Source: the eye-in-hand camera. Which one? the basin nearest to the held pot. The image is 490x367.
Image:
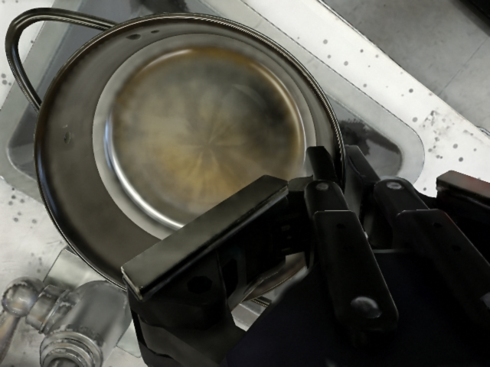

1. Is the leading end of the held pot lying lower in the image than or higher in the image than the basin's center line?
Higher
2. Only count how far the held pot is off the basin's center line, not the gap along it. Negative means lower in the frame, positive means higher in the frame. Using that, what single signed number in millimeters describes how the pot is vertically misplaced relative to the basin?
+15.3 mm
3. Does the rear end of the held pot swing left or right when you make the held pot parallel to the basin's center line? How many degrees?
Right, 1°
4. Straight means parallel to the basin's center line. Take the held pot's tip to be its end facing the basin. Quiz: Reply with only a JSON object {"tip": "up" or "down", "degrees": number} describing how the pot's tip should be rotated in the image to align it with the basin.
{"tip": "down", "degrees": 4}
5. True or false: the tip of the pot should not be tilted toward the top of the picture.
True
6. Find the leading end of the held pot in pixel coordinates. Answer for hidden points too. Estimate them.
(207, 144)
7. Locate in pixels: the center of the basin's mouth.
(204, 157)
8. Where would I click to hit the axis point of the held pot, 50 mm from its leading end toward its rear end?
(192, 172)
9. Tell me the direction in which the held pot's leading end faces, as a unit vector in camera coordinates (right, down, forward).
[0.03, -0.35, 0.94]
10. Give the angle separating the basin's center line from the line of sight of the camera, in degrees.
14°
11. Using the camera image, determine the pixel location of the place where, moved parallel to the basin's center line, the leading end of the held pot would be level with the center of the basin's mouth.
(212, 134)
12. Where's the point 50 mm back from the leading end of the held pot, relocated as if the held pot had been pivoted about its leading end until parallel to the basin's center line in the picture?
(195, 166)
